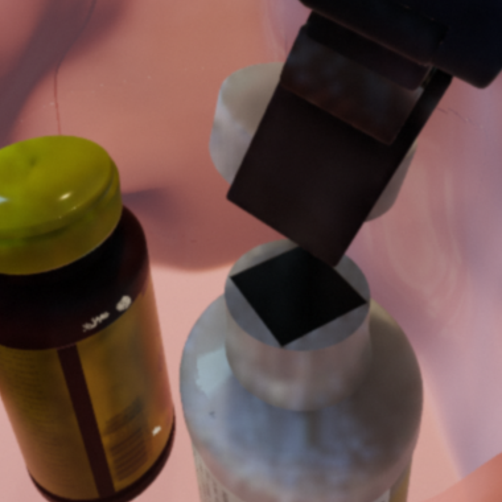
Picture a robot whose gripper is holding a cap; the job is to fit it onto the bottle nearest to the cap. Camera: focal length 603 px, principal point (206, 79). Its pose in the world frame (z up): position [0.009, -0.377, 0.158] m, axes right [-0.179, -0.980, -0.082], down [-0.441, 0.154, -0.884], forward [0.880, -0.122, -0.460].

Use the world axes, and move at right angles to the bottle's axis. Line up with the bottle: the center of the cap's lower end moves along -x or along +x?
-x
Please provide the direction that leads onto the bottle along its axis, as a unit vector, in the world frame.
[0.00, 0.00, -1.00]
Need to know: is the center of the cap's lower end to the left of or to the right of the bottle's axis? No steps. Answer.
right
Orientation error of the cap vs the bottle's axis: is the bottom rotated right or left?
left
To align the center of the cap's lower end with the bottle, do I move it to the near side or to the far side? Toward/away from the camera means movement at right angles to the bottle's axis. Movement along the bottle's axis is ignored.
near side
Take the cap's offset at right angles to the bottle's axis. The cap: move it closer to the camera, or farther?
Closer
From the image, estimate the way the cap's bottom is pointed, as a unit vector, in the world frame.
[0.05, 0.24, -0.97]
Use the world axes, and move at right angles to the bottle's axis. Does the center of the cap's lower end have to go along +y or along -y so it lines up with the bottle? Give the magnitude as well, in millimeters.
4.4 mm +y
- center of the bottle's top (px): (296, 288)
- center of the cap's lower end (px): (303, 159)
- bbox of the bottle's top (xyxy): [224, 238, 371, 351]
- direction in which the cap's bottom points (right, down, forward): [-0.16, 0.87, 0.46]
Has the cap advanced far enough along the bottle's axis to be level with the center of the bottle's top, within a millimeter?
no
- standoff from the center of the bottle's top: 27.3 mm
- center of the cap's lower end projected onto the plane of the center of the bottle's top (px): (304, 259)
